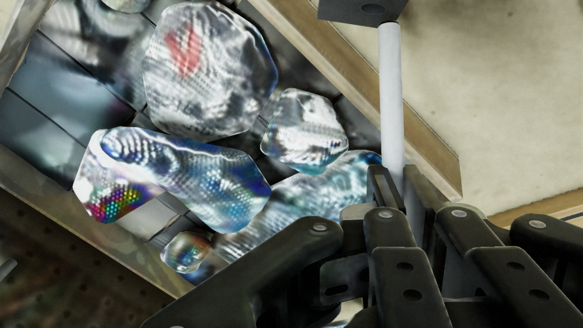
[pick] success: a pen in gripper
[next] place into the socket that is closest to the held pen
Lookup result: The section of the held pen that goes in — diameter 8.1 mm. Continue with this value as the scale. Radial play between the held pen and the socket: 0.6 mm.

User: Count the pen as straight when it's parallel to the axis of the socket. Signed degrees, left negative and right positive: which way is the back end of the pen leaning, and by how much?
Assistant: +10°
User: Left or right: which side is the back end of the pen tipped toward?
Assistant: Right
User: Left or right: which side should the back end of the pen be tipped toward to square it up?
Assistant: Left
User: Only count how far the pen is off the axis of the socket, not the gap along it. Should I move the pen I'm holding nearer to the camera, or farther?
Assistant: I should move it farther.
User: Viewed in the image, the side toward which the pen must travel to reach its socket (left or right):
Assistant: Left
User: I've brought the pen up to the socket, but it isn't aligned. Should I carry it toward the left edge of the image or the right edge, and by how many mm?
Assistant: The left edge, 6.6 mm
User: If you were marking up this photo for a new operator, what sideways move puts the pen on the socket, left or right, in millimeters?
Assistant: Left, 6.6 mm
